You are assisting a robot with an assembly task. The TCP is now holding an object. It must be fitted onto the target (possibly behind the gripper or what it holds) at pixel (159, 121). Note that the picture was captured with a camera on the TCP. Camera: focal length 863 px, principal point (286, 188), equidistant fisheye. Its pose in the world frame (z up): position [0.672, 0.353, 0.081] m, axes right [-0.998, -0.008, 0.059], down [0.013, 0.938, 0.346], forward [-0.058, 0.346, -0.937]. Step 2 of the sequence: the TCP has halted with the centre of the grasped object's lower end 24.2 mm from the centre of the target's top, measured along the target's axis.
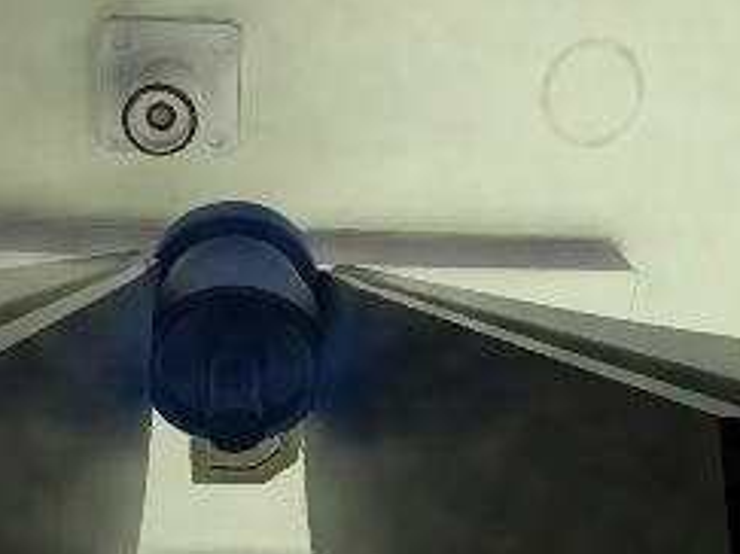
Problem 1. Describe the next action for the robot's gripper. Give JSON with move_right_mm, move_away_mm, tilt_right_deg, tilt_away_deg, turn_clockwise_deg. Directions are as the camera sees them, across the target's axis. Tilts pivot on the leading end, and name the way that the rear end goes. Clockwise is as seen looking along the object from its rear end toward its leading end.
{"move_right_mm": -9.0, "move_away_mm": -6.0, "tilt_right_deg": 0, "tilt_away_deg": 0, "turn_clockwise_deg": 0}
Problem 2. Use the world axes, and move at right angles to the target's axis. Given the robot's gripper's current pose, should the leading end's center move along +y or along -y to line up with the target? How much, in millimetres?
7 mm -y
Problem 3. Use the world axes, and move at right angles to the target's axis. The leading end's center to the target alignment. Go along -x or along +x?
+x
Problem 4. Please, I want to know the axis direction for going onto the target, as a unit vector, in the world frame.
[0.00, 0.00, -1.00]
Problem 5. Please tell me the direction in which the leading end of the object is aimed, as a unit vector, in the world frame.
[0.01, 0.00, -1.00]
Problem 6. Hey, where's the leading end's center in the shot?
(232, 277)
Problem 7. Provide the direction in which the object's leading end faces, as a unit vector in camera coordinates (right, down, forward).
[-0.06, -0.35, 0.94]
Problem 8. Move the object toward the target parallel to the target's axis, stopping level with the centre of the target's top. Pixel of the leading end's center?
(232, 182)
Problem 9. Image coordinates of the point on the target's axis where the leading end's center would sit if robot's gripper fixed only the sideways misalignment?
(136, 200)
